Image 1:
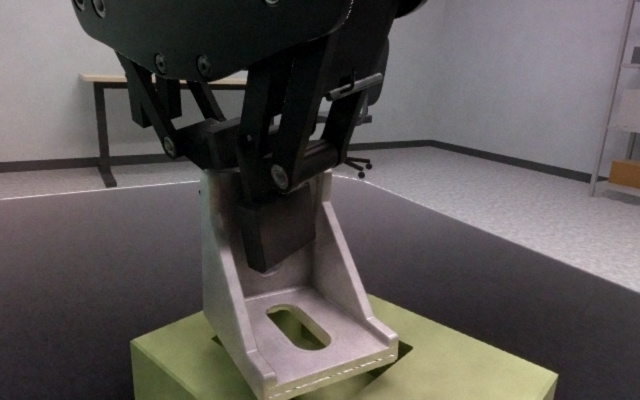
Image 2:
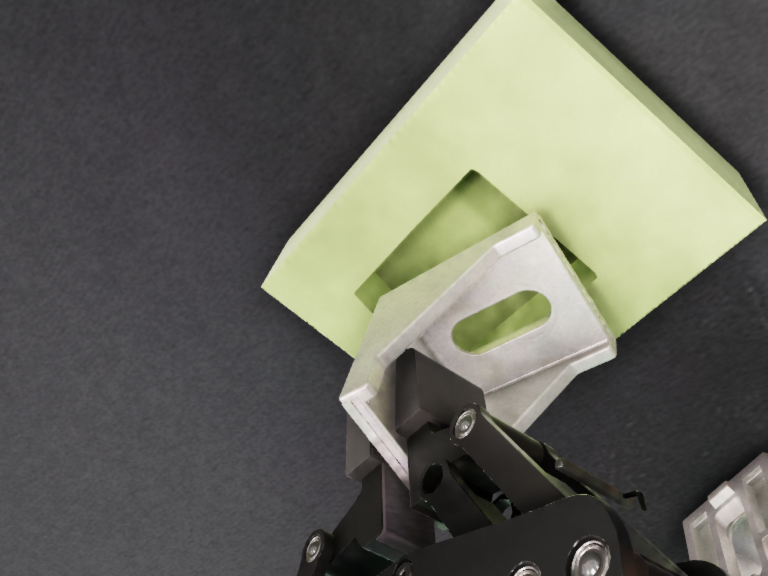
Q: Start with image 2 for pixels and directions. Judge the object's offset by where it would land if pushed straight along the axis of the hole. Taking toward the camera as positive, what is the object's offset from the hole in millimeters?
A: -3.8 mm
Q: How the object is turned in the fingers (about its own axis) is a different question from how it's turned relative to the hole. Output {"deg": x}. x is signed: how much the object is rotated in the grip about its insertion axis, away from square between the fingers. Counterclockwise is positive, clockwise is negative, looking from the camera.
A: {"deg": -16}
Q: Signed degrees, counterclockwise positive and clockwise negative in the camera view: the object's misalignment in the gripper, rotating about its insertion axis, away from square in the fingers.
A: -16°
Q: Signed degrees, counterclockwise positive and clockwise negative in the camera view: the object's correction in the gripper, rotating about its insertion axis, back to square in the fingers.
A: 16°
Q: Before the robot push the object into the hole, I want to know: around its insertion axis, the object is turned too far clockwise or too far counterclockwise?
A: Too far clockwise
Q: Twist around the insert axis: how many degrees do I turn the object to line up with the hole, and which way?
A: 16°, counterclockwise
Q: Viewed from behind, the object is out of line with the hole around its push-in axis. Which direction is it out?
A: Clockwise
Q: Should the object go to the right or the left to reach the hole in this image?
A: The left
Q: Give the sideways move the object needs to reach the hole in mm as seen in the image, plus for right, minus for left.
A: -6.2 mm
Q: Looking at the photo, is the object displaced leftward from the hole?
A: No
